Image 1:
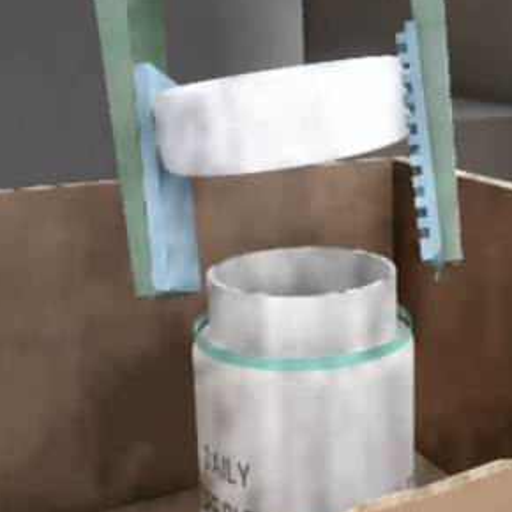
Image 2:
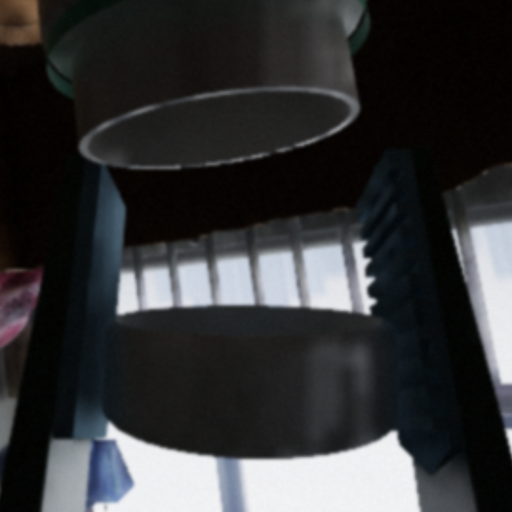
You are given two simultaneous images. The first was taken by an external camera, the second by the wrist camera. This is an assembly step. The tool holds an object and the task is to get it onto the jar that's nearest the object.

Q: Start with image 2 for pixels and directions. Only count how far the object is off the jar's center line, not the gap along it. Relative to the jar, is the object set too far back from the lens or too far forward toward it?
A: Too far back from the lens, 16.5 mm.
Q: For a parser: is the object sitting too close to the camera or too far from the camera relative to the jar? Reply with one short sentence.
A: It is too far from the camera.
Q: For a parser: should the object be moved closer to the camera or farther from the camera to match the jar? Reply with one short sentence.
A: It should be moved closer to the camera.
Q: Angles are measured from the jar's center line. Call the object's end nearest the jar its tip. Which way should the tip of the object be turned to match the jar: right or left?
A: Left
